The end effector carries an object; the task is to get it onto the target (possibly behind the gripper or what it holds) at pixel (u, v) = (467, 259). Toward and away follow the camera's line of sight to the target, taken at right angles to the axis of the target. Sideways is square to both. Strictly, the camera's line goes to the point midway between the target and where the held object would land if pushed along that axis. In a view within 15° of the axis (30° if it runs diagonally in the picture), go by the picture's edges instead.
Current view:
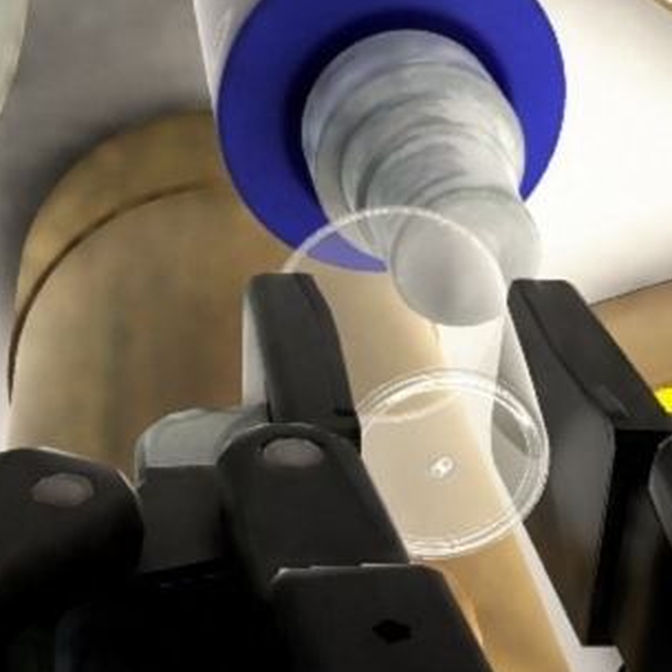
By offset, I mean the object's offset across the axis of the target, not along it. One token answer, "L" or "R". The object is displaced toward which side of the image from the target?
L

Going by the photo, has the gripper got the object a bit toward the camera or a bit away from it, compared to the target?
A bit away from the camera, 2.1 mm.

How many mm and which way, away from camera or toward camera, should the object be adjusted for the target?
2.1 mm toward the camera.
